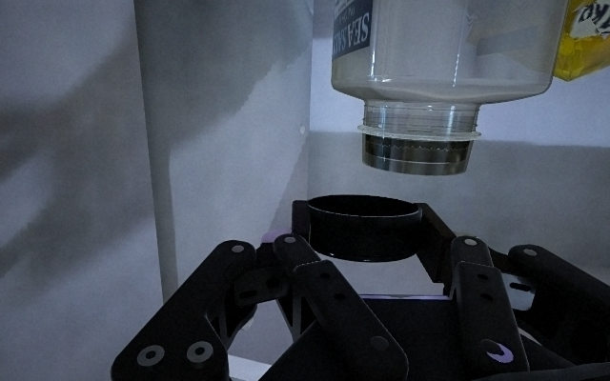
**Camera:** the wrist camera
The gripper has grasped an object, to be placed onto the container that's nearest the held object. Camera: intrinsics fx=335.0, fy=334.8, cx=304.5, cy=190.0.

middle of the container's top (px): (412, 164)
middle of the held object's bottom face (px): (361, 203)
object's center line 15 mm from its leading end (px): (360, 234)
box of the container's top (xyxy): [361, 155, 466, 176]
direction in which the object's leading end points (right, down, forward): [0.02, -0.99, -0.16]
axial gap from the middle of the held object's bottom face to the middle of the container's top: 18.0 mm
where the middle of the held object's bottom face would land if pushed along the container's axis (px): (364, 167)
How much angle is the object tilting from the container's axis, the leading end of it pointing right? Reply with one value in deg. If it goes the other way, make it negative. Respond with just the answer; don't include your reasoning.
-2
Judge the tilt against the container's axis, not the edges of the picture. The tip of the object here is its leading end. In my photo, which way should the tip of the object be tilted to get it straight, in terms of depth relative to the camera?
Toward the camera
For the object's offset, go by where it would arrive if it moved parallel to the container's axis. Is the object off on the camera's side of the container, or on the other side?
the camera's side
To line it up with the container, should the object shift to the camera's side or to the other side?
the other side
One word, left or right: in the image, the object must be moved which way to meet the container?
right
